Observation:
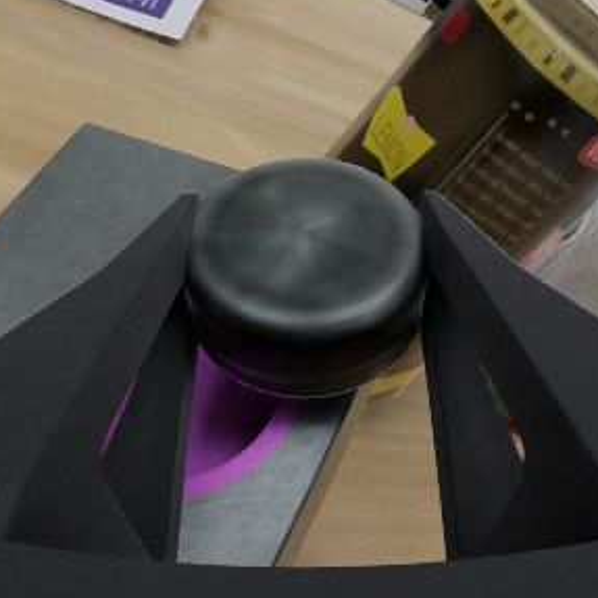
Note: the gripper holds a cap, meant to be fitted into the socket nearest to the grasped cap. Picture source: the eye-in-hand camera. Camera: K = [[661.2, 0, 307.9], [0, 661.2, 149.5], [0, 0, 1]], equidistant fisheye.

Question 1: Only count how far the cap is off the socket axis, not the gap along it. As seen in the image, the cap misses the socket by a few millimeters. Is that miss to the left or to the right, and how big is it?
To the right, 28.5 mm

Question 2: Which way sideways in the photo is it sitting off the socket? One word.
right

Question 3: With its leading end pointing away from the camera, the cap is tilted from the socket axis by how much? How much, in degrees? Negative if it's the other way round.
-4

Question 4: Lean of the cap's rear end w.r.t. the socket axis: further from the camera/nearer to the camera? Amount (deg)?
4 deg further

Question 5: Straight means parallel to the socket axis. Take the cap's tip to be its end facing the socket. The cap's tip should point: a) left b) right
b

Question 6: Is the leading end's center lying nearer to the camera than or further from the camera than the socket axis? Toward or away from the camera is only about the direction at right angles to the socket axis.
further
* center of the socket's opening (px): (164, 366)
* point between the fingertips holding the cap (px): (309, 218)
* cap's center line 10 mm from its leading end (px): (305, 262)
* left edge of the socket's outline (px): (49, 387)
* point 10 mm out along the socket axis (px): (152, 340)
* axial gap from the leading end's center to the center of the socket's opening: 10.8 mm
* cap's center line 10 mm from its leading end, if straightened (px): (304, 266)
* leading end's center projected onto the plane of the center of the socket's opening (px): (307, 329)
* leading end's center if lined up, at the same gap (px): (151, 338)
